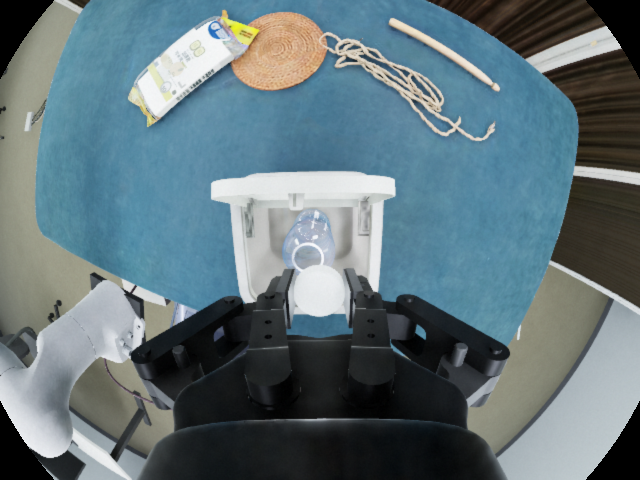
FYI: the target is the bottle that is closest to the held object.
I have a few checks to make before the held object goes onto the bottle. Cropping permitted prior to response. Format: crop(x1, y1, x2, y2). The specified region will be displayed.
crop(210, 220, 360, 370)
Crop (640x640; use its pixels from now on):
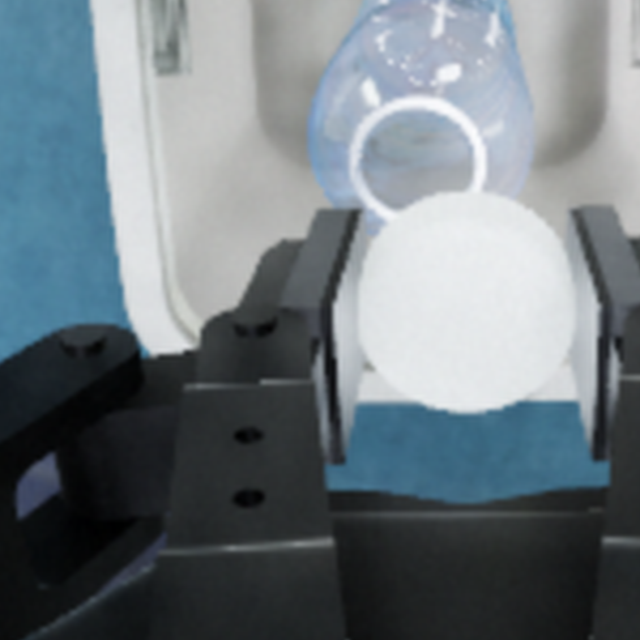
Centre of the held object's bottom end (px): [466, 288]
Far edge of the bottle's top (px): [414, 229]
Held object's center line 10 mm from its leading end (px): [466, 320]
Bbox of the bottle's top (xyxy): [347, 96, 487, 229]
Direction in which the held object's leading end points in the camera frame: [-0.01, -0.26, 0.96]
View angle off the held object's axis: 26°
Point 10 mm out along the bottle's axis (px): [415, 179]

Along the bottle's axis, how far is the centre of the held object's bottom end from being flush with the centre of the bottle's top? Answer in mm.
Hard to tell from this far: roughly 70 to 94 mm. A closer look would settle it.
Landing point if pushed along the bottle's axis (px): [464, 136]
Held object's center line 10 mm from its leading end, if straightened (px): [467, 319]

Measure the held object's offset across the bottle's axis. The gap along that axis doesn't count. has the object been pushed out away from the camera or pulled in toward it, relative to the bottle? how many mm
pulled in toward the camera, 6.9 mm

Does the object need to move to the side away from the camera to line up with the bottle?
Yes
